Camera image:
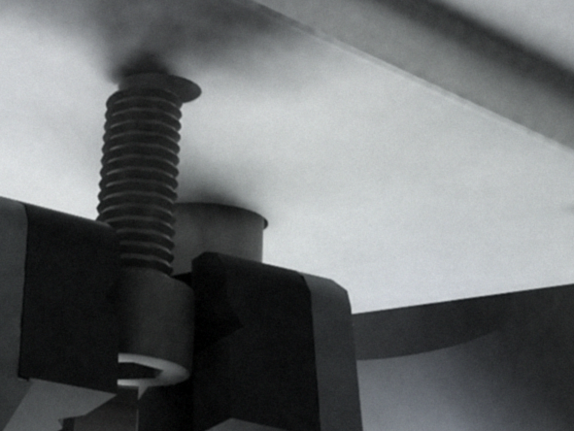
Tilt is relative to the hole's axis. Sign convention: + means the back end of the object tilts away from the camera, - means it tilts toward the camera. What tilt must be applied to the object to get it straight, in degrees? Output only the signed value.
+4
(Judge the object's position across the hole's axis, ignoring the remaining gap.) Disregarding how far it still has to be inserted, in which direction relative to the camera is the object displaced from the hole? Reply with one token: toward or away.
toward
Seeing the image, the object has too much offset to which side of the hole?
The left
